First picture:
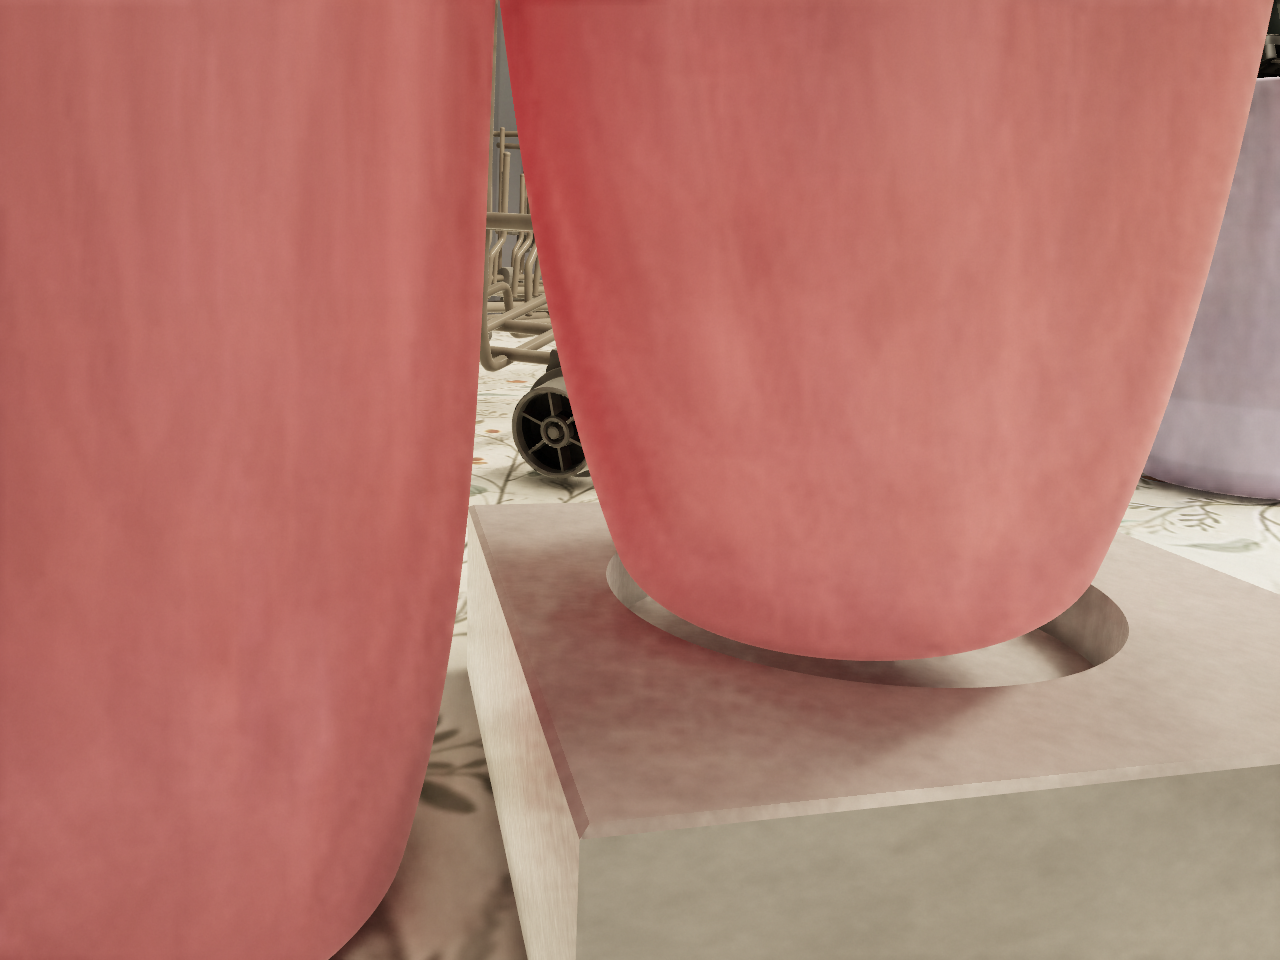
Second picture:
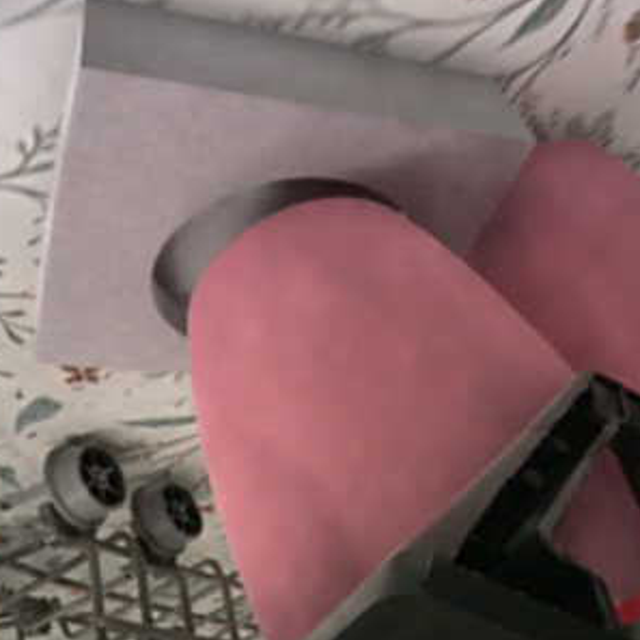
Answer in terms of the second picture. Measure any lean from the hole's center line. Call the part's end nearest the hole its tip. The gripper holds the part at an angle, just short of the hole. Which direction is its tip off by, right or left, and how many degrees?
Left, 9.8 degrees

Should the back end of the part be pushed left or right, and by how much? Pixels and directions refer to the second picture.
Left, 9.8°

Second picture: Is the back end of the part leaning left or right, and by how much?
Right, 9.8°

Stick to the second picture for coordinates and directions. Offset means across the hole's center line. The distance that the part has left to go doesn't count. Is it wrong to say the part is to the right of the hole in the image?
No

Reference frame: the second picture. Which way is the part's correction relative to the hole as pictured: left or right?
Left

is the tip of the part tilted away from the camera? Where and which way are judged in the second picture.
yes

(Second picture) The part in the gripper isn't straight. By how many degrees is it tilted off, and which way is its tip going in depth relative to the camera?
2.7°, tip away from the camera

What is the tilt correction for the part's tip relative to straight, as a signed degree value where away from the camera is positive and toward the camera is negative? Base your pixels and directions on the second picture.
-2.7°
